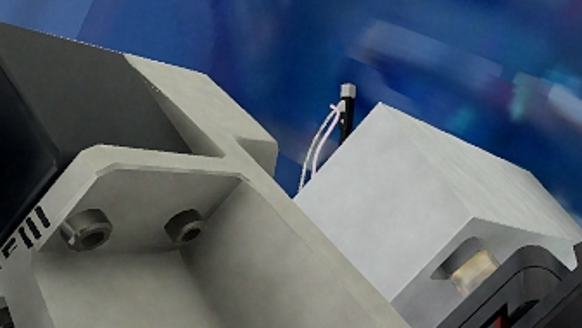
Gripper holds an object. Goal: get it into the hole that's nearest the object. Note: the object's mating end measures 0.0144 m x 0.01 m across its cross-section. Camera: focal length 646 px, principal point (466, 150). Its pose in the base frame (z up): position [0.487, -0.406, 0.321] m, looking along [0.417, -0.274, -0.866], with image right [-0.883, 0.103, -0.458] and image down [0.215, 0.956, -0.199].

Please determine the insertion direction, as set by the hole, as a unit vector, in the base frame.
[0.56, -0.83, 0.00]
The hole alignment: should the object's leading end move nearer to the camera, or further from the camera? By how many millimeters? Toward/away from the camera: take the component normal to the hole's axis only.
Nearer, 2.8 mm
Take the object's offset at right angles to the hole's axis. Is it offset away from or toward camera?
Away
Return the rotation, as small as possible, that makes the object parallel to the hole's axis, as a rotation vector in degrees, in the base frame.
[0, 0, 1]
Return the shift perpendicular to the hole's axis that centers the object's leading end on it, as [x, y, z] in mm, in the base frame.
[0.4, 0.3, 3.2]
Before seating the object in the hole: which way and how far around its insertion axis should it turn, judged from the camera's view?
counterclockwise 10°
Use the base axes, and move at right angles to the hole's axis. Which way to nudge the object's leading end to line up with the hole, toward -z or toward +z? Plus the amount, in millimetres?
+z, 3.2 mm
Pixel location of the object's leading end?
(468, 263)
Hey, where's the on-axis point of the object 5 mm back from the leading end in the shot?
(478, 276)
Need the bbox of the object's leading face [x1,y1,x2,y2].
[446, 246, 490, 280]
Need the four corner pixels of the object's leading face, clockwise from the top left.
(446, 276), (481, 246), (490, 251), (456, 280)
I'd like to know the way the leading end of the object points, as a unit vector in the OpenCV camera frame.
[-0.57, -0.69, 0.45]
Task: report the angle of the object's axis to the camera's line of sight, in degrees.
71 degrees
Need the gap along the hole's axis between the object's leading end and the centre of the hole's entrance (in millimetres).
2.3 mm
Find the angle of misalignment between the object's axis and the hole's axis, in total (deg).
1 degree
